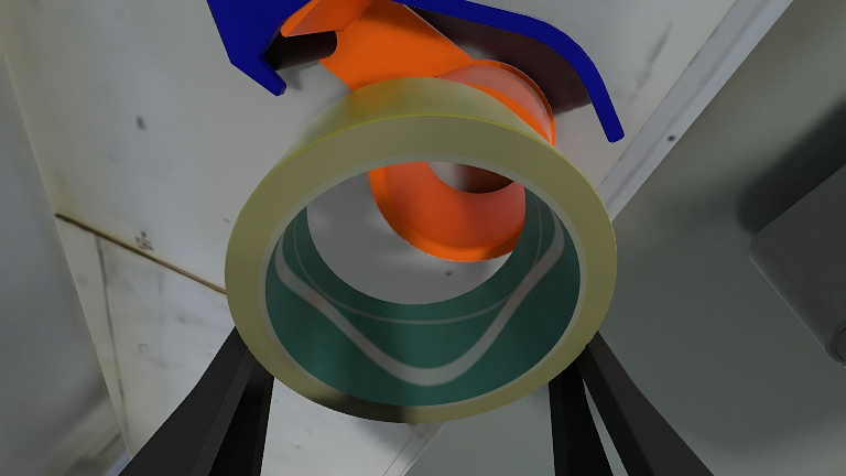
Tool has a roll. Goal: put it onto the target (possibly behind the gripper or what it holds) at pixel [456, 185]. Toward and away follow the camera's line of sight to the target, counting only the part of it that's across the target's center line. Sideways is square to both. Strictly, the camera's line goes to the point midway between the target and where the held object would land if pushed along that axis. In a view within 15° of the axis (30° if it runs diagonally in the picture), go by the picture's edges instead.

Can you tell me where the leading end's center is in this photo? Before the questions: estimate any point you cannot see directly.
[417, 221]
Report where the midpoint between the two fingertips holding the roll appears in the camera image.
[418, 294]
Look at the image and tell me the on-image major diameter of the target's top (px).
190
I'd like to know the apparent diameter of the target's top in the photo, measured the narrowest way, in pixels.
175
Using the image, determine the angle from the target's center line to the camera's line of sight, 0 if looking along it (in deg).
26
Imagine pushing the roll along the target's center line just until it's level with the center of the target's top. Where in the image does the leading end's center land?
[433, 194]
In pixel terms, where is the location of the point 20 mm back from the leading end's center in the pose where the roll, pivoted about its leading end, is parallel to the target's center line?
[400, 253]
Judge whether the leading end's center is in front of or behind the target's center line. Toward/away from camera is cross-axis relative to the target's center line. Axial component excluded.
Behind
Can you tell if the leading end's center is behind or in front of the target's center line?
Behind
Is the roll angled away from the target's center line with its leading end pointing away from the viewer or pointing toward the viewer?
Away
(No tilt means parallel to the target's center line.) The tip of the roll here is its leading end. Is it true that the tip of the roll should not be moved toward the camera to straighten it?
No
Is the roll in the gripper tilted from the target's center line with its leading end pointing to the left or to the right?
Left
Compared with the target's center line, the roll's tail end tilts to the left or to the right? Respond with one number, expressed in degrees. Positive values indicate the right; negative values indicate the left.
16
